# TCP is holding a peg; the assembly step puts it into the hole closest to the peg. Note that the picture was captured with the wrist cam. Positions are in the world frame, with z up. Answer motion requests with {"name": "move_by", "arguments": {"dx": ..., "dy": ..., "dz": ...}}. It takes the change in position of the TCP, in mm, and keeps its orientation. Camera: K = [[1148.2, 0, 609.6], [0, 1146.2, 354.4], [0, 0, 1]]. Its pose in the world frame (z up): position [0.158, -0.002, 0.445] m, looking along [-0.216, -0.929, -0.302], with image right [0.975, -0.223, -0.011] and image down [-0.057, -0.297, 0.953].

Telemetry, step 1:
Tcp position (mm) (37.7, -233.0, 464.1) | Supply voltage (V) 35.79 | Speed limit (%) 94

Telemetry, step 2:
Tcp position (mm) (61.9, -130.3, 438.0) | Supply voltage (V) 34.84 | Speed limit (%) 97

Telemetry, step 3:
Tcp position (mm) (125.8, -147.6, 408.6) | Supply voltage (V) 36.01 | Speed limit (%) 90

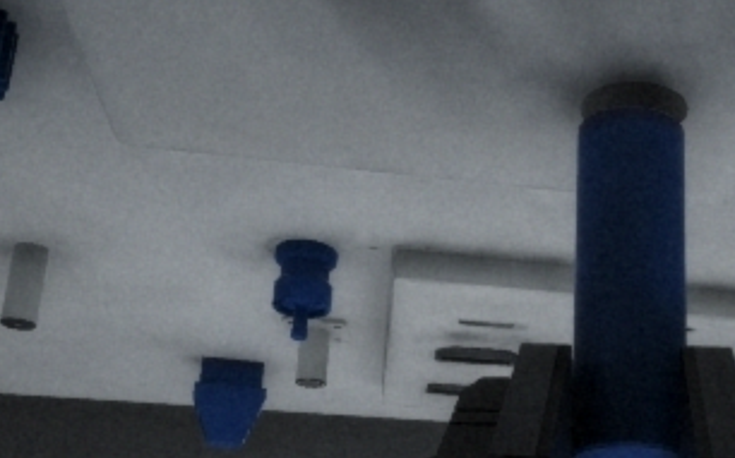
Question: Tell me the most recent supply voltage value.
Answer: 36.01 V

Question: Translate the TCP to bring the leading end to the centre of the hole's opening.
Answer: {"name": "move_by", "arguments": {"dx": -0.8, "dy": -5.8, "dz": -6.8}}

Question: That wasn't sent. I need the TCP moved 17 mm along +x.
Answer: {"name": "move_by", "arguments": {"dx": 17.0, "dy": 0.0, "dz": 0.0}}

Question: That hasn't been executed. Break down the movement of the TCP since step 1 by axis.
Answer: (88.1, 85.4, -55.5)
